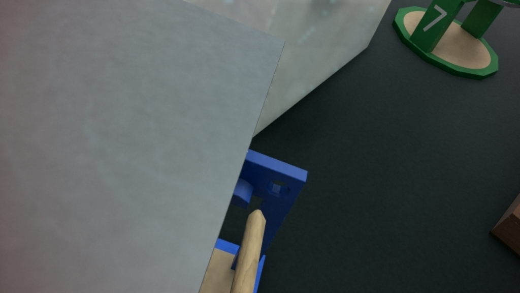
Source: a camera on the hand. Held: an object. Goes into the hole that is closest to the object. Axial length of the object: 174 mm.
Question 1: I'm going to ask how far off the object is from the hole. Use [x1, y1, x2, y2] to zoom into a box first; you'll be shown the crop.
[220, 150, 360, 290]
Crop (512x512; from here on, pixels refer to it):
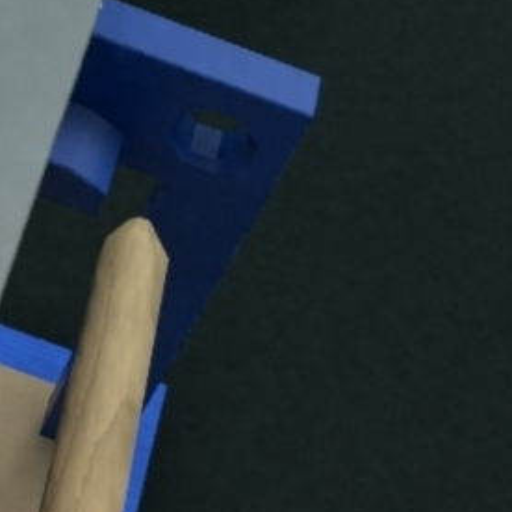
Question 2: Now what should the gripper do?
Swing the object's back end 3° left and 12° away from the camera, pivoting on its leading end. Shift the object 6 mm right and 6 mm away from the camera. Then push it straight in.
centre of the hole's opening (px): [211, 140]
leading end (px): [139, 227]
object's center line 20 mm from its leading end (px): [116, 337]
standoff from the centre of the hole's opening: 22 mm
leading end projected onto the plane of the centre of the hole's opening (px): [174, 100]
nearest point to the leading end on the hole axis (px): [179, 267]
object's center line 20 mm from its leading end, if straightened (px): [102, 358]
